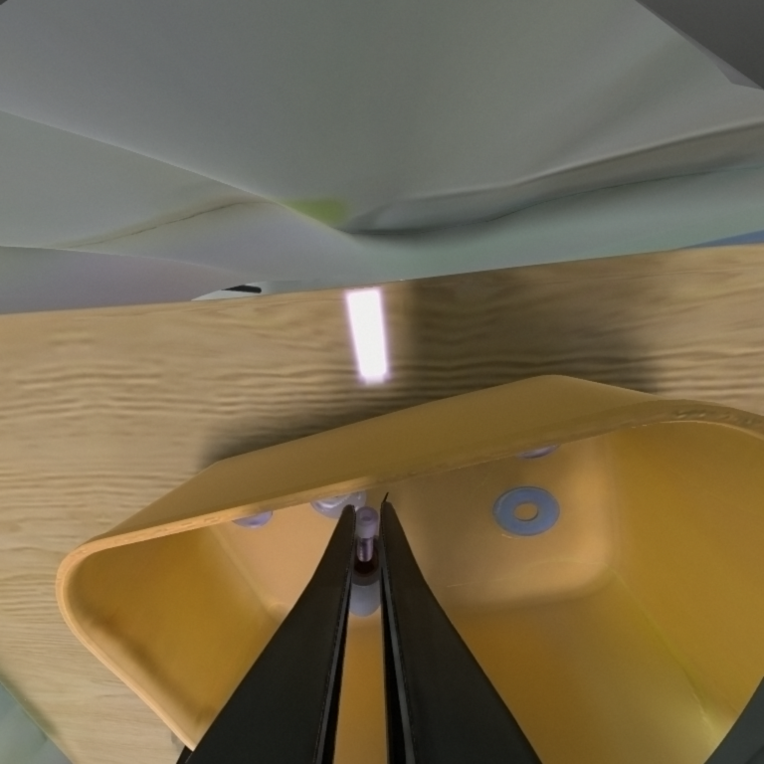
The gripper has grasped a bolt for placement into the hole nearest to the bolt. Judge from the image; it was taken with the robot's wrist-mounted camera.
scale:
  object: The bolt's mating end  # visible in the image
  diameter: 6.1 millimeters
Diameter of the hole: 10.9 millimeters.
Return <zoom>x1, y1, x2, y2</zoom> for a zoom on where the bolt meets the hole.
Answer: <zoom>290, 470, 390, 570</zoom>
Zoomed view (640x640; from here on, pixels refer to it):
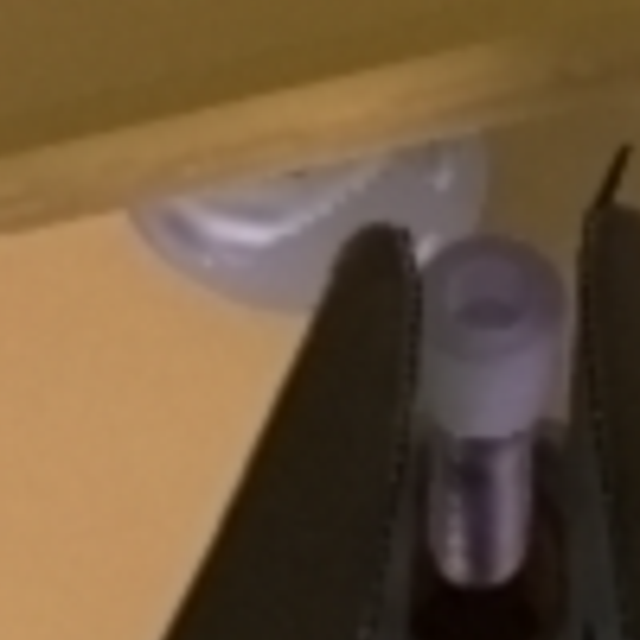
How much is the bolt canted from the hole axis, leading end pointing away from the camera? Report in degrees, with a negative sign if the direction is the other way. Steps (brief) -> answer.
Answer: If it were straight, the bolt would be seen about 25° from end-on
It's seen about 33° from end-on
Its tail end leans 33 - 25 = 8° away from the camera, so its leading end points toward the camera
Final answer: -8
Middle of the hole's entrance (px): (476, 569)
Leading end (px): (478, 542)
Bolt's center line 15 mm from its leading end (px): (485, 381)
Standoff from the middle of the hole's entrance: 3.4 mm
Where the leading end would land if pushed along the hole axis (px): (477, 569)
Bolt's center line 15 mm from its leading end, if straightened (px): (483, 413)
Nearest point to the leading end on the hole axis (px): (477, 542)
